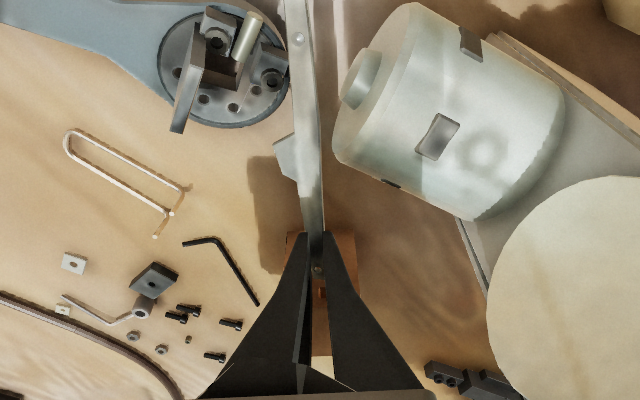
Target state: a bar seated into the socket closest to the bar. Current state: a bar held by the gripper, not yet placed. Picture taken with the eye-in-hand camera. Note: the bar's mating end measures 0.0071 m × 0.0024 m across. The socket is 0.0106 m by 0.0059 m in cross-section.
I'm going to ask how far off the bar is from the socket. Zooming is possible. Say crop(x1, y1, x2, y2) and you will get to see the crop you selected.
crop(280, 210, 380, 310)
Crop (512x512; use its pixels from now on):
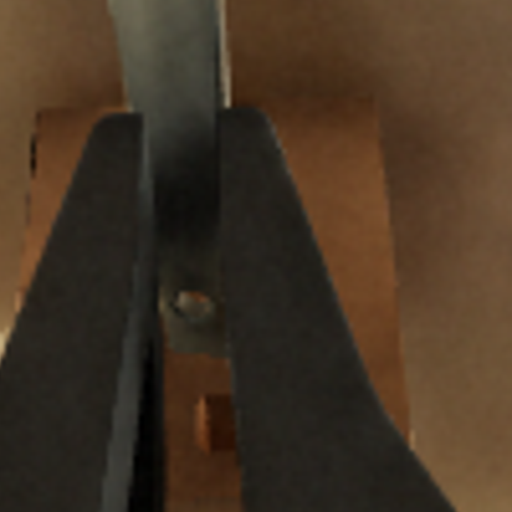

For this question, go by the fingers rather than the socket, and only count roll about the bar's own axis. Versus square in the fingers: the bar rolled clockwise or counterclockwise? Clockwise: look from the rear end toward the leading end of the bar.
clockwise

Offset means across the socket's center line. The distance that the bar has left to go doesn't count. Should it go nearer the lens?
Yes

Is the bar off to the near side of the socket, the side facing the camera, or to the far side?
far

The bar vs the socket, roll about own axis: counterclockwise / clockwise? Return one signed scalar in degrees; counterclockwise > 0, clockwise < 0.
-13

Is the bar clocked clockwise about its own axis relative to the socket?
yes

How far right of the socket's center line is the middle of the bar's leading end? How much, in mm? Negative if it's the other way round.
-4

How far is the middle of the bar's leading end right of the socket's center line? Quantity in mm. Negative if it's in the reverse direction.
-4

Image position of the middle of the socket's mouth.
(266, 421)

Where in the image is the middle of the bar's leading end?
(206, 347)

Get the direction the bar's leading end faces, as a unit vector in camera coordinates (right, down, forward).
[0.07, 0.82, 0.57]

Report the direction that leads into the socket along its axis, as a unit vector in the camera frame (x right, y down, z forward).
[0.05, 0.82, 0.56]

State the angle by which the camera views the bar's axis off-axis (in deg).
45°

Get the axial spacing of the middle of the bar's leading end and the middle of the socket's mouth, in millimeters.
7 mm

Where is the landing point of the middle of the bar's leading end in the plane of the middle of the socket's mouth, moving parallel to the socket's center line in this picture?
(211, 410)
